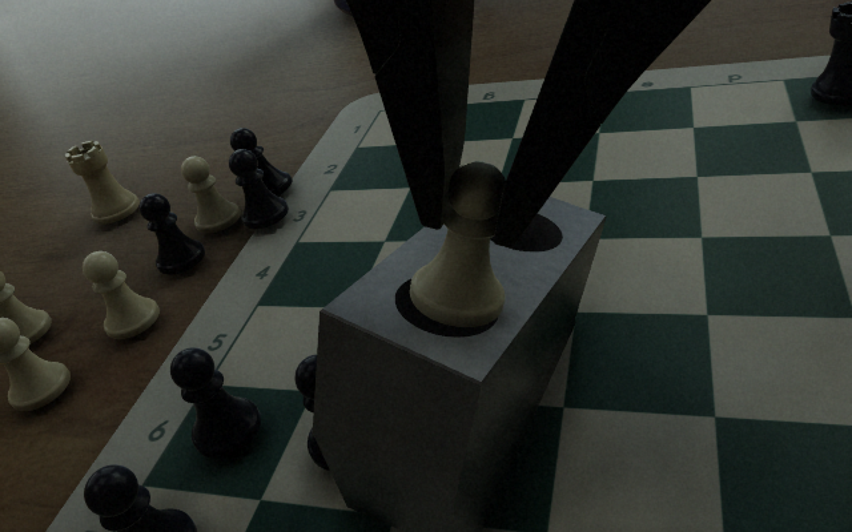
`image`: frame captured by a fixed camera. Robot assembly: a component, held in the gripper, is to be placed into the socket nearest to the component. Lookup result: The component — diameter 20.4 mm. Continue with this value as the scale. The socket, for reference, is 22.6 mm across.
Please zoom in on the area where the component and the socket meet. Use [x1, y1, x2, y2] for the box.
[340, 110, 610, 380]
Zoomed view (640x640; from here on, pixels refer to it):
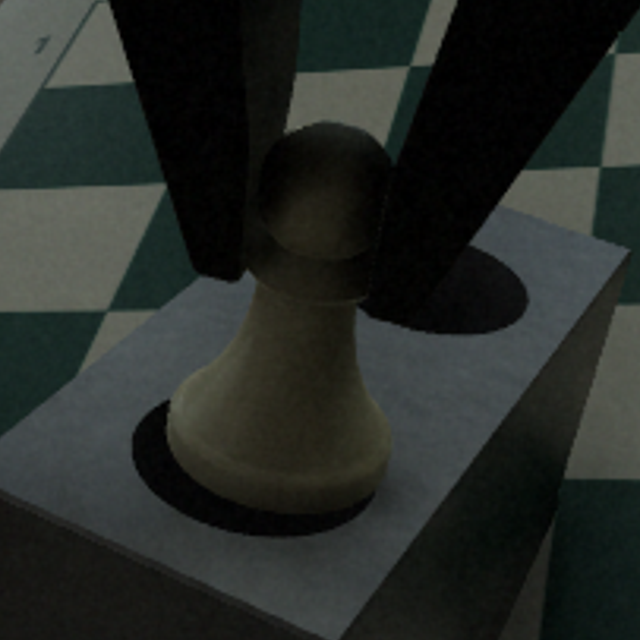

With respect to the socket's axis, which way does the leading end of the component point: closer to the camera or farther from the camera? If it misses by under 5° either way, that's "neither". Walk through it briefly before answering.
Leading end at (275, 450)
30 mm back along its center line: (333, 155)
If it were straight, that would be at (331, 155)
The difference has a component of 0.6 px farther from the camera
At about 5.18 px/mm, that's 0.6 / 5.18 = 0.1 mm
Its back end leans asin(0.1 / 30) = 0° that way
Answer: neither

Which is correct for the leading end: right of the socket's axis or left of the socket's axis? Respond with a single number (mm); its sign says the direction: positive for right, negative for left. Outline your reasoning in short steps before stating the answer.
Leading end at (275, 450), socket at (255, 458)
Gap along the axis ≈ 0.1 mm
Pushed straight in, it lands at (275, 451)
Its miss has a component of 19.0 px right
Scale that way ≈ 10.98 px/mm
Offset = 19.0 / 10.98 = 1.7 mm
Answer: 1.7

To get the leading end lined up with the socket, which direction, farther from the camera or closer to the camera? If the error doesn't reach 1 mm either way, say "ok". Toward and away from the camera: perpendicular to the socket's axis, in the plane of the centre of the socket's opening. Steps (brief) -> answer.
Leading end at (275, 450), socket at (255, 458)
Gap along the axis ≈ 0.1 mm
Pushed straight in, it lands at (275, 451)
Its miss has a component of 10.2 px farther from the camera
Scale that way ≈ 6.35 px/mm
Offset = 10.2 / 6.35 = 1.6 mm
Answer: closer

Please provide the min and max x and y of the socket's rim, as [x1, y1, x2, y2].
[131, 388, 377, 537]

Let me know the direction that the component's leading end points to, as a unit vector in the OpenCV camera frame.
[-0.13, 0.83, 0.54]

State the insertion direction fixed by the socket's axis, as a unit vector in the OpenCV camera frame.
[-0.13, 0.83, 0.54]
